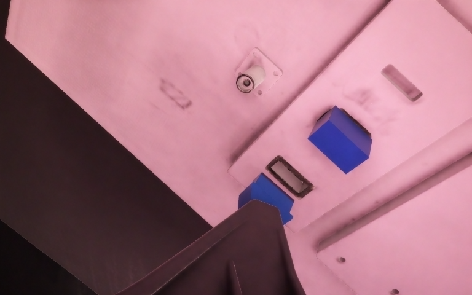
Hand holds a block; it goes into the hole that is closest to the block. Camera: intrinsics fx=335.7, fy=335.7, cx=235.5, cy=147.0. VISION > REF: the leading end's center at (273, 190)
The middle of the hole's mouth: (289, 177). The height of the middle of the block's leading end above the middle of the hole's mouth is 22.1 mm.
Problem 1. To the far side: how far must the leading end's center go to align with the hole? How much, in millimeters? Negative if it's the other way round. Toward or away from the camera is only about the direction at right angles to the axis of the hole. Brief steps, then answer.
Leading end at (273, 190), hole at (289, 177)
Gap along the axis ≈ 22.1 mm
Pushed straight in, it lands at (288, 164)
Its miss has a component of 11.0 px to the near side
Scale that way ≈ 1.68 px/mm
Offset = 11.0 / 1.68 = 6.5 mm
=> 6.5
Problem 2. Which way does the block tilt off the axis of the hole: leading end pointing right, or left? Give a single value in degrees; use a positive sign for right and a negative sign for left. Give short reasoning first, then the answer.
Leading end at (273, 190)
10 mm back along its center line: (266, 204)
If it were straight, that would be at (266, 203)
The difference has a component of 0.6 px right
At about 2.5 px/mm, that's 0.6 / 2.5 = 0.2 mm
Its tail end leans asin(0.2 / 10) = 1° that way, so its leading end points left
=> -1
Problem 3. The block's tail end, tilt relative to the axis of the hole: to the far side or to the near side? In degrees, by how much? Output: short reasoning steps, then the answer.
Leading end at (273, 190)
10 mm back along its center line: (266, 204)
If it were straight, that would be at (266, 203)
The difference has a component of 0.0 px to the far side
At about 1.85 px/mm, that's 0.0 / 1.85 = 0.0 mm
Its tail end leans asin(0.0 / 10) = 0° that way
=> 0°
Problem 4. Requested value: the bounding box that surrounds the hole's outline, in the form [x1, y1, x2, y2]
[269, 160, 308, 194]
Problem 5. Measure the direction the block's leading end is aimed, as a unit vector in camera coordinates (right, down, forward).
[0.38, -0.47, 0.80]
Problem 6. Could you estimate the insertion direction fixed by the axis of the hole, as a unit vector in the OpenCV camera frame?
[0.40, -0.45, 0.80]
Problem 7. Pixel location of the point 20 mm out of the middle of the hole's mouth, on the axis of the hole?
(276, 201)
